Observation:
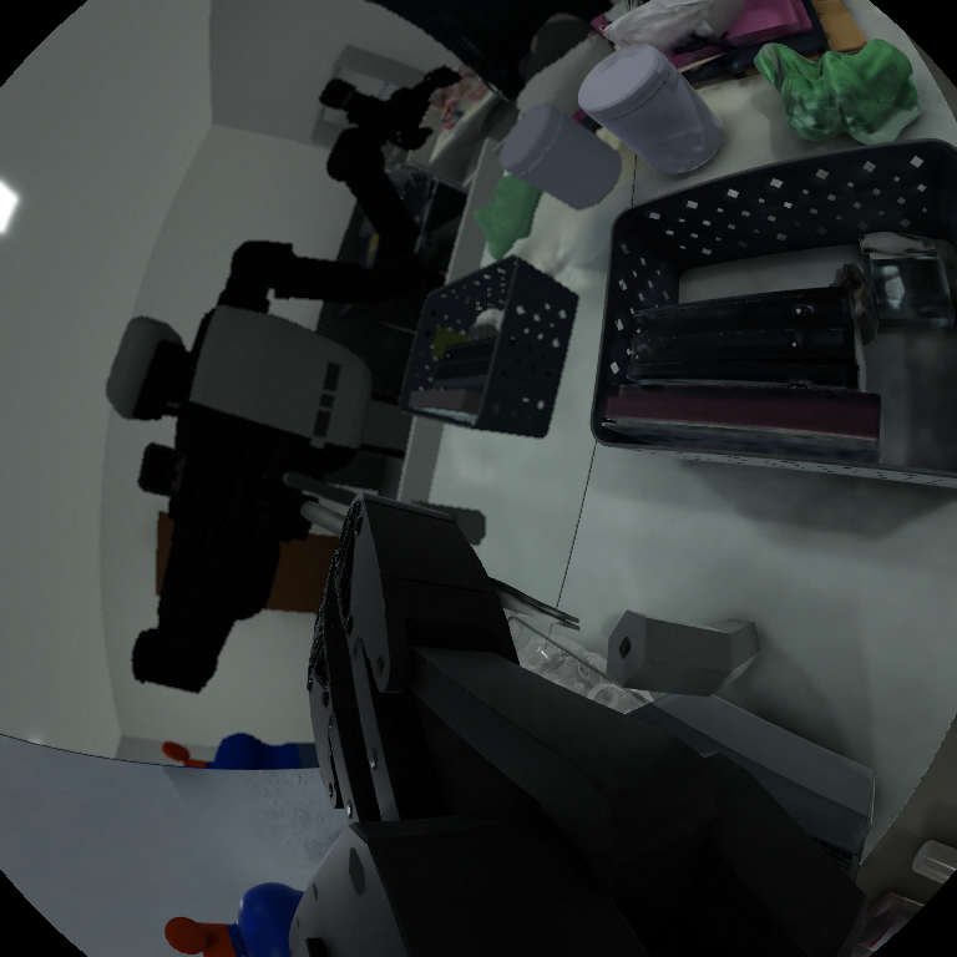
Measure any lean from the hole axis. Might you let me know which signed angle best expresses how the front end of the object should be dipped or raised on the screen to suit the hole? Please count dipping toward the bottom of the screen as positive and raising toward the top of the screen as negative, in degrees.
-7°
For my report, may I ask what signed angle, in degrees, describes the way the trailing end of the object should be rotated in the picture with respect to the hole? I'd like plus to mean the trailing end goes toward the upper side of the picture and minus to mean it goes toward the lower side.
-7°
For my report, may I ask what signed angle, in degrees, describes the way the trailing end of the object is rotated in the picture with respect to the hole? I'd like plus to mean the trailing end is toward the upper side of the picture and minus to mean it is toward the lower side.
+7°
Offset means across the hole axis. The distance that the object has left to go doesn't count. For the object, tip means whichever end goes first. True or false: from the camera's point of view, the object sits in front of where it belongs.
False
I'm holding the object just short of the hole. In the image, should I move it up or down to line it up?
down
